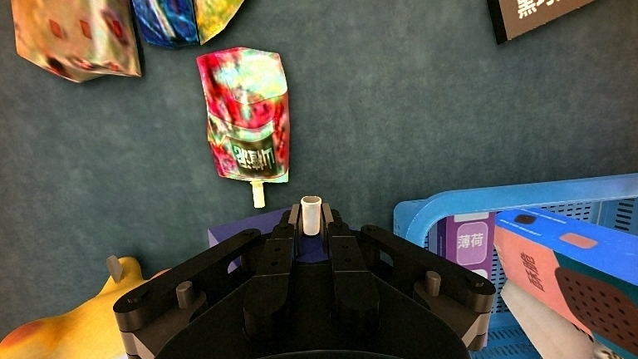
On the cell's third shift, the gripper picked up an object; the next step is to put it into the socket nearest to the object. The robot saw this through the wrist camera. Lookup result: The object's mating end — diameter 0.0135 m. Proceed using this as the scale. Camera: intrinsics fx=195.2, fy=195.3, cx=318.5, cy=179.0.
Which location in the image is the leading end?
(311, 231)
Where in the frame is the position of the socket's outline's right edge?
(320, 233)
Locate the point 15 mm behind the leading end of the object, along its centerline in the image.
(311, 214)
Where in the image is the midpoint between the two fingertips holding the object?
(311, 218)
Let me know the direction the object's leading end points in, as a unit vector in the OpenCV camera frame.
[-0.01, 0.95, 0.32]
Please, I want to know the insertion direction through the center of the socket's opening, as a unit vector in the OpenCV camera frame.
[0.01, 0.98, 0.18]
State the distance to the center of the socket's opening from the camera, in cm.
16.8 cm
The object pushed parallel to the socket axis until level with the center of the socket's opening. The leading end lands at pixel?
(311, 236)
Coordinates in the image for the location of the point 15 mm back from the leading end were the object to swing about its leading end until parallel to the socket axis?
(311, 213)
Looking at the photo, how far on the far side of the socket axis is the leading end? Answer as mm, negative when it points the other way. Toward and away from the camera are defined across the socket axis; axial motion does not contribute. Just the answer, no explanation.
-5.4
